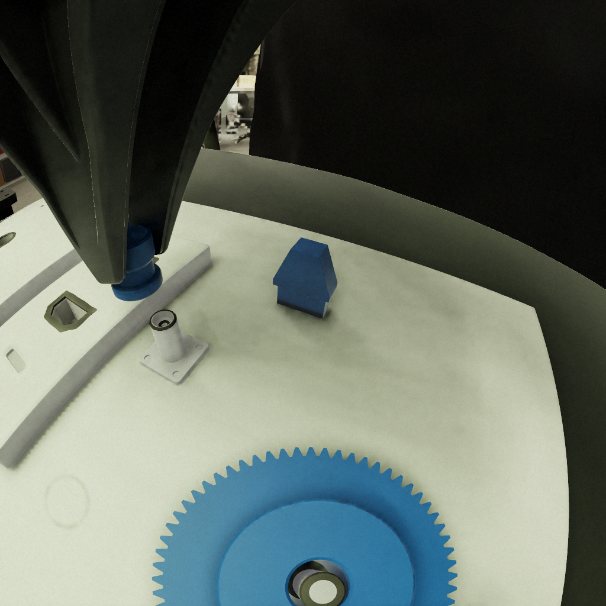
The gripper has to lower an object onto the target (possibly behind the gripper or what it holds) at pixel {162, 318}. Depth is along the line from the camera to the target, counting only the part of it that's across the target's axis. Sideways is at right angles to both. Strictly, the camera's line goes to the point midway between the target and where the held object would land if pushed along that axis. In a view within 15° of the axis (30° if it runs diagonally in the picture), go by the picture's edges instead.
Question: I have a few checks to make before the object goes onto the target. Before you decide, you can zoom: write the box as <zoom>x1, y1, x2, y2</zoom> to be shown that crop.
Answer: <zoom>80, 210, 230, 360</zoom>
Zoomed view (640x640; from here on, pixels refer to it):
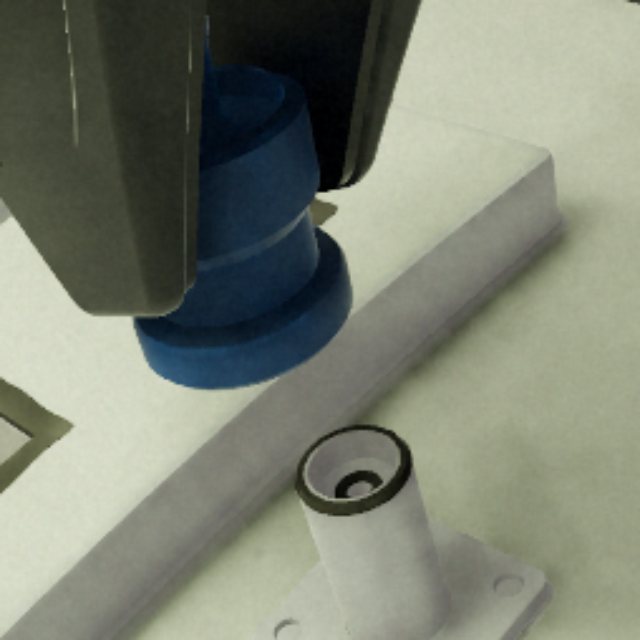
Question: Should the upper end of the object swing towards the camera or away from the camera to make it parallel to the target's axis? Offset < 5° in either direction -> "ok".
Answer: ok
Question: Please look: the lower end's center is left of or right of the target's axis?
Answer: left
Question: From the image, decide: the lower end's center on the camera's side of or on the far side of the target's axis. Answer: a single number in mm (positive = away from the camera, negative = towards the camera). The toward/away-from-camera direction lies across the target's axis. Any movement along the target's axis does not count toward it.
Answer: 5.4
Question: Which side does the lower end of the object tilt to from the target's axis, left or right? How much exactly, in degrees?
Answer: left, 1°
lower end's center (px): [248, 322]
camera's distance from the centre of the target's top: 8.9 cm
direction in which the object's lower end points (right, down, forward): [-0.09, 0.77, 0.64]
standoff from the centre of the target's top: 9.7 mm
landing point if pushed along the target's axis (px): [282, 432]
